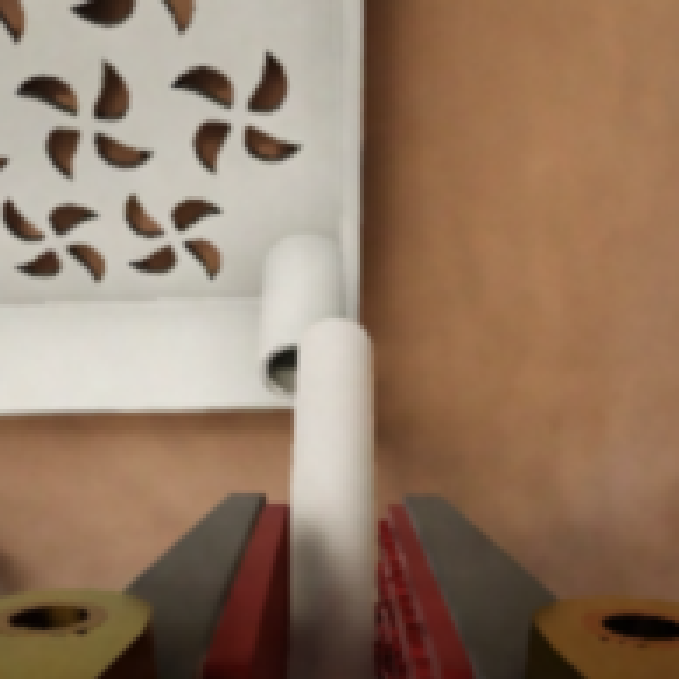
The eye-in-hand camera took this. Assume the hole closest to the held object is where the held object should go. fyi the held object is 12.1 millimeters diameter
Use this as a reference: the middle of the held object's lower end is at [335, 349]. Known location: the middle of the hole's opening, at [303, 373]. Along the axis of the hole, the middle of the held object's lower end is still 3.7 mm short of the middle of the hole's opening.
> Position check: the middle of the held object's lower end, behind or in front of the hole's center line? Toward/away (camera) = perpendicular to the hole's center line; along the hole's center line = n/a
In front
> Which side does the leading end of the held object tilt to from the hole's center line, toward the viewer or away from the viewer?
Away
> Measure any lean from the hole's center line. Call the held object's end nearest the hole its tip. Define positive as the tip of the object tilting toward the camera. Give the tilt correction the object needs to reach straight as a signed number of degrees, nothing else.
9.0
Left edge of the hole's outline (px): [268, 372]
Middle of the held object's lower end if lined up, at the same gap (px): [302, 390]
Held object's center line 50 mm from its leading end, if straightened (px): [331, 625]
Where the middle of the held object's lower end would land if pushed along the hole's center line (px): [335, 331]
